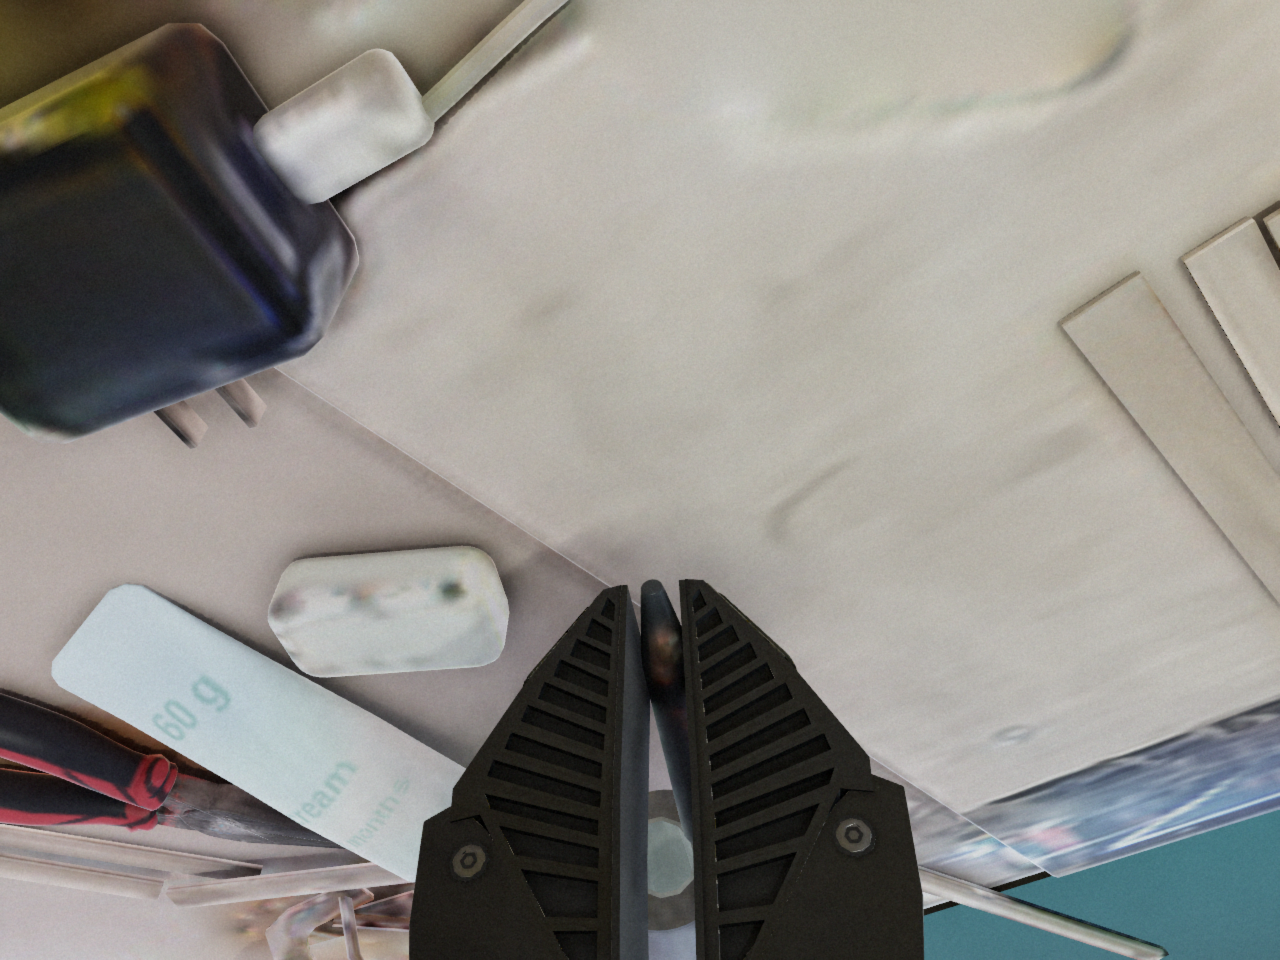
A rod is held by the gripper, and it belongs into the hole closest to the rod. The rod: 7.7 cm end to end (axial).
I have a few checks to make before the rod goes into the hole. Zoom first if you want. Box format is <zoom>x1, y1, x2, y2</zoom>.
<zoom>550, 710, 800, 960</zoom>
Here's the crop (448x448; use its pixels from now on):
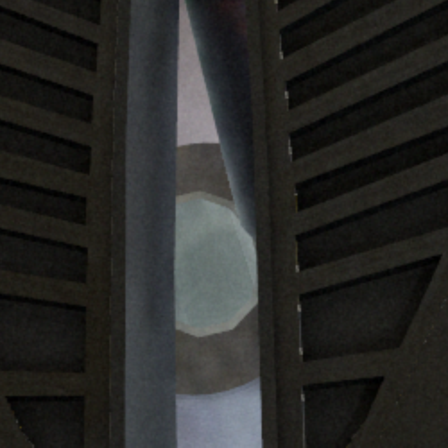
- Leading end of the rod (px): (277, 212)
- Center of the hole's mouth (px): (199, 261)
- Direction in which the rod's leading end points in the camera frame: [0.16, 0.79, 0.60]
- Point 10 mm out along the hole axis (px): (186, 225)
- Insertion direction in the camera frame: [0.18, 0.73, 0.67]
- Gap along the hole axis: 0.0022 m
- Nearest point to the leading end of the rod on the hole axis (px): (196, 253)
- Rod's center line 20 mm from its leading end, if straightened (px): (255, 134)
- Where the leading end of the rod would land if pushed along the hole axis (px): (279, 220)
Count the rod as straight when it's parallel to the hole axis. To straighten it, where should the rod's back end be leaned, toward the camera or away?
It should be leaned toward the camera.
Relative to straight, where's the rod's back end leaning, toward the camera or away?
It's leaning away from the camera.
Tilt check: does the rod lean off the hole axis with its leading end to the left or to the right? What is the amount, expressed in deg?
2° left
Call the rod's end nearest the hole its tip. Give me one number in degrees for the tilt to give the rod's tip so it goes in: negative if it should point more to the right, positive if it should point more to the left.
-2°
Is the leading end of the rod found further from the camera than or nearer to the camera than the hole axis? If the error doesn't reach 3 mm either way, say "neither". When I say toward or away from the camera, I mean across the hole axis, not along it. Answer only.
neither
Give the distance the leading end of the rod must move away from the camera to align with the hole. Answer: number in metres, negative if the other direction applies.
-0.0015
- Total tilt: 5°
